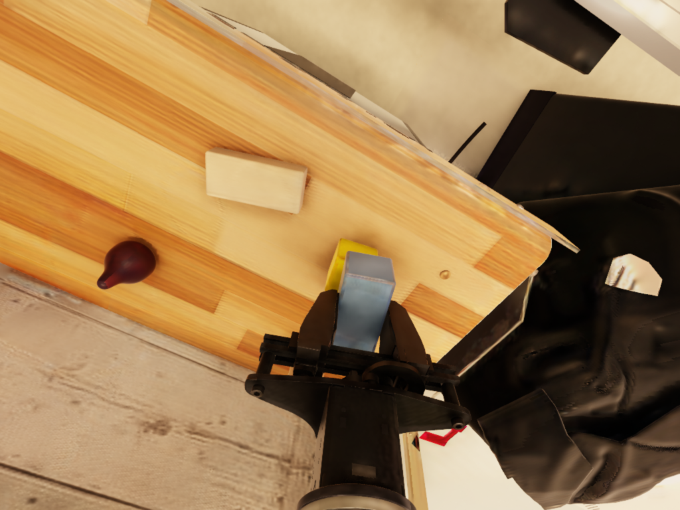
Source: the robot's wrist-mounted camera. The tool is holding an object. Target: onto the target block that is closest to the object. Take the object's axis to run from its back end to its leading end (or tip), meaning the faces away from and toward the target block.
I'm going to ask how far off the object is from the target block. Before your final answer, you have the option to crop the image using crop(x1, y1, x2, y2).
crop(300, 220, 430, 350)
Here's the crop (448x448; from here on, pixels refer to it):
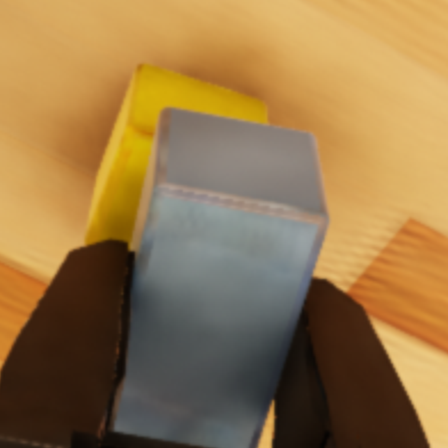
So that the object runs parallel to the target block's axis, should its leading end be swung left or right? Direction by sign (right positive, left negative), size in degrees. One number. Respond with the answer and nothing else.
1
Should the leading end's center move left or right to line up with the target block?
left
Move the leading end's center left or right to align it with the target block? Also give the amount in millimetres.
6.5 mm left
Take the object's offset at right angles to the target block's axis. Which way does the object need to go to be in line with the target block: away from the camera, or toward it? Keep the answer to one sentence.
It needs to go toward the camera.
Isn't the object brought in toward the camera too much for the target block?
No
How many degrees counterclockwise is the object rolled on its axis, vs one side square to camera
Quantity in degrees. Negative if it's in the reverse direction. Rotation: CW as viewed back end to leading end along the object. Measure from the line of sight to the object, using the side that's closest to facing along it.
-12
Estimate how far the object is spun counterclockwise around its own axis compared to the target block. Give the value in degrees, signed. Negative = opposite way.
8
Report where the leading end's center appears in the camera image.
[205, 249]
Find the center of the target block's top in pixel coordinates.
[174, 213]
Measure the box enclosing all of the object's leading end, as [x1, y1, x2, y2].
[107, 101, 318, 377]
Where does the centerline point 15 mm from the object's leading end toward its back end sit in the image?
[205, 297]
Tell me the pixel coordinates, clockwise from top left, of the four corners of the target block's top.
[127, 127], [273, 173], [217, 292], [81, 250]
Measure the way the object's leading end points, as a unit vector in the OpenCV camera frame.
[0.06, -0.48, 0.88]
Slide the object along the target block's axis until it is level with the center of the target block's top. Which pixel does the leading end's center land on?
[206, 238]
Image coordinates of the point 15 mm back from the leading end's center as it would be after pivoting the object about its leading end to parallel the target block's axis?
[204, 298]
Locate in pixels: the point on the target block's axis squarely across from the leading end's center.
[173, 224]
